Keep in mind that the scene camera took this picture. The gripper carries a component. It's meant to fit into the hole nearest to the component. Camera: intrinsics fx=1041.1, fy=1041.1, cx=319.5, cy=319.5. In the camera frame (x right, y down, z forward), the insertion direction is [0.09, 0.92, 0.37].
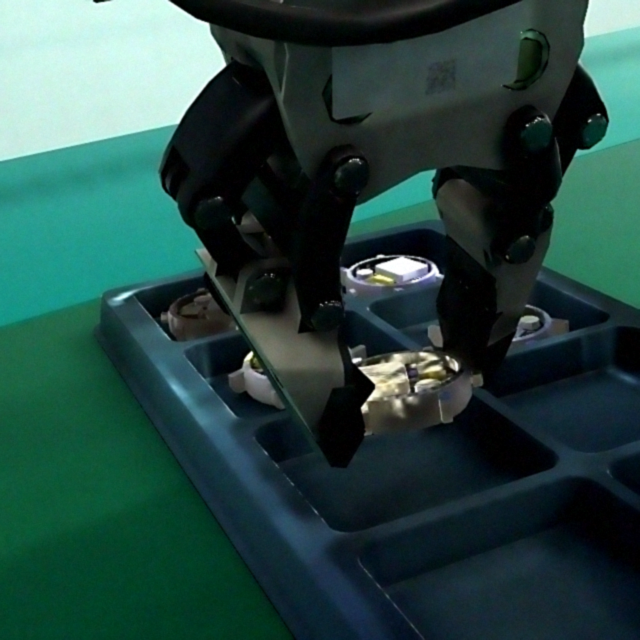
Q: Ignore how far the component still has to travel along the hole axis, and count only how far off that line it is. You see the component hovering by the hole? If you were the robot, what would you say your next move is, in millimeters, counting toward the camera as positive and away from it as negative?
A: +2.1 mm
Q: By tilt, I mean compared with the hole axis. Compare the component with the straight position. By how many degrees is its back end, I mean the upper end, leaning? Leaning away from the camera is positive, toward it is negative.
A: +5.4°
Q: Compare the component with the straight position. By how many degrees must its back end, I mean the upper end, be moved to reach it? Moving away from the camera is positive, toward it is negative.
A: -5.4°
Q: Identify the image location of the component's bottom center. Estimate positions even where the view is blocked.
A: (402, 408)
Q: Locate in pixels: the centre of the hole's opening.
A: (398, 444)
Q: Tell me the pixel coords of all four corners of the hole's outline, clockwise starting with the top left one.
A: (246, 428), (443, 374), (567, 462), (338, 537)
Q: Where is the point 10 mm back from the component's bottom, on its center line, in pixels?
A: (396, 372)
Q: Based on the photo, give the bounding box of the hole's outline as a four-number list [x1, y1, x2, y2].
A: [246, 374, 567, 537]
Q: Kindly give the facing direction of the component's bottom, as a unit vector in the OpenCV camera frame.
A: [0.17, 0.95, 0.28]
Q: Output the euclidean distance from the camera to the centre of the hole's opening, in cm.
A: 27.8 cm
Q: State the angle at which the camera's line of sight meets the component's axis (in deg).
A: 68.3°
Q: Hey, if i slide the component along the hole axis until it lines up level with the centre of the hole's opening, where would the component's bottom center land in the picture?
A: (404, 440)
